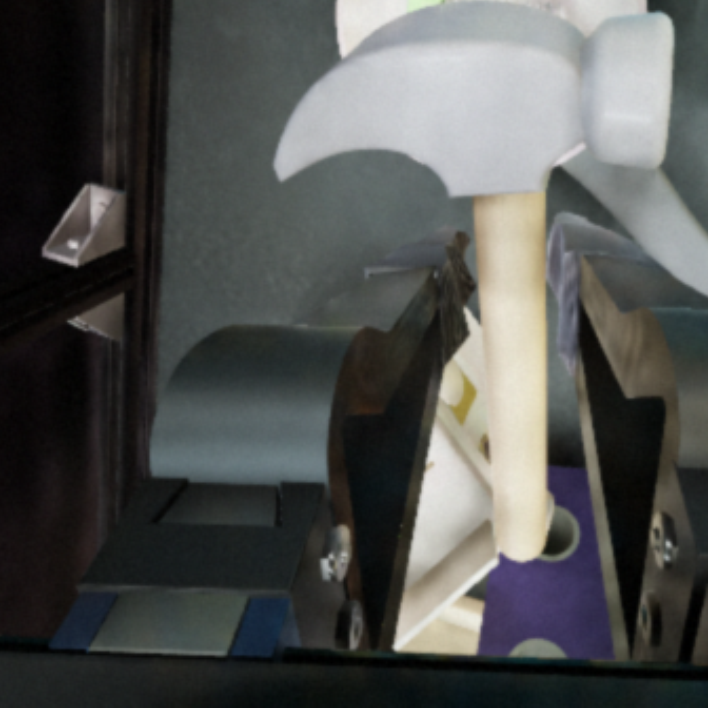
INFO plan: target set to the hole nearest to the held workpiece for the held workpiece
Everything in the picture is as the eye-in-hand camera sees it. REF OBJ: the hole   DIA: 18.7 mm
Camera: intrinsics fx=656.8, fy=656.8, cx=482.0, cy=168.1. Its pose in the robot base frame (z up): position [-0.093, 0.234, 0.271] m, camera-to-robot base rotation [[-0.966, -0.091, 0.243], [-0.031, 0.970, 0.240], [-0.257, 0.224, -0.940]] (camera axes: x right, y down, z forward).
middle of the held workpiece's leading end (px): (521, 538)
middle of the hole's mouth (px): (537, 677)
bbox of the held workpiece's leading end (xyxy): [496, 514, 546, 563]
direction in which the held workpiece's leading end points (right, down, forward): [0.06, 0.86, 0.50]
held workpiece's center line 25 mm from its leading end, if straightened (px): (515, 484)
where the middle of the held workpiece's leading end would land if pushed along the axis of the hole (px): (534, 649)
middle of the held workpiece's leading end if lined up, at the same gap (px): (524, 566)
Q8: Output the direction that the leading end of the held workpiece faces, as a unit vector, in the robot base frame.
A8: [-0.02, 0.96, -0.29]
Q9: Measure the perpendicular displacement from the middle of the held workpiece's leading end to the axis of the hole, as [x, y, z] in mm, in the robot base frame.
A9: [-2.5, 2.2, 7.3]
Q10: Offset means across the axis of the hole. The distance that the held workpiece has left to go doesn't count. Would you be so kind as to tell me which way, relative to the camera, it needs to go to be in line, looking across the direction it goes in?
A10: Toward the camera
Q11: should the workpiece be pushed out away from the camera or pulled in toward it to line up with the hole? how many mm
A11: pulled in toward the camera, 8.0 mm
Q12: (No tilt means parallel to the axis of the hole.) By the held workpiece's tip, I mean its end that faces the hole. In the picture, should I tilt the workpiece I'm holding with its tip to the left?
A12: No
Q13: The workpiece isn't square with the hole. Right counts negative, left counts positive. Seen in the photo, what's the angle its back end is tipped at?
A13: -2°
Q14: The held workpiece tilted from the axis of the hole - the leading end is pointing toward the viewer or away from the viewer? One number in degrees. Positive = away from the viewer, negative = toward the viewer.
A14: 0
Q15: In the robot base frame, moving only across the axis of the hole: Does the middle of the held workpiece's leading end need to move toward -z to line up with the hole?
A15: no
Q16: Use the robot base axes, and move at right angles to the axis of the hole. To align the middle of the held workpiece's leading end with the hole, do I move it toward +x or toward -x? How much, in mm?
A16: 2.5 mm -x
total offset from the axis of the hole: 8.0 mm
